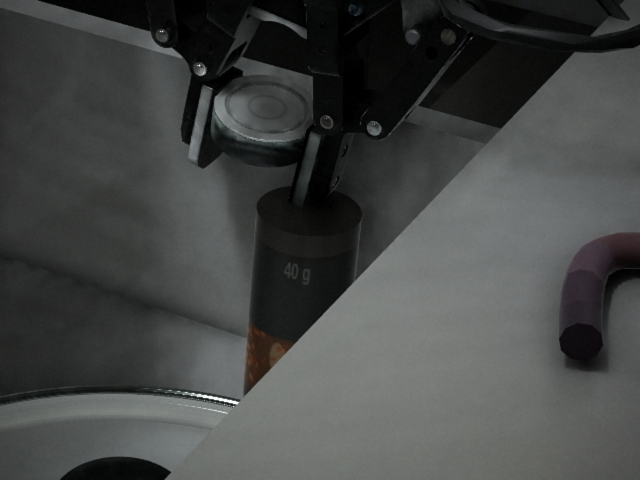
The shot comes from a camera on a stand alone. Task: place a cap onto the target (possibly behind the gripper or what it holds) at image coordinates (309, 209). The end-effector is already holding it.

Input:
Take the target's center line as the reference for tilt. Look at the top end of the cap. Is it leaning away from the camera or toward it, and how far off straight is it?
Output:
Toward the camera, 12 degrees
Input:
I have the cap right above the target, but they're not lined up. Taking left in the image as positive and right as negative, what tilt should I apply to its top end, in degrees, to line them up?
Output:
3°
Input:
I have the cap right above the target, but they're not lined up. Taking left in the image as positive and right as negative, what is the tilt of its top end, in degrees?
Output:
-3°
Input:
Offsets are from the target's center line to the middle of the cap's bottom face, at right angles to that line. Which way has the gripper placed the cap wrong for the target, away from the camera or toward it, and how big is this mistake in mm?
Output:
Away from the camera, 18 mm.
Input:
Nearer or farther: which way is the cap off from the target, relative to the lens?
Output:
Farther
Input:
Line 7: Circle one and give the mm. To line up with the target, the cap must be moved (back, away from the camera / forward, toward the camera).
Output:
Forward, toward the camera, 18 mm
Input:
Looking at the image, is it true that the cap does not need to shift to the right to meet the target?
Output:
No
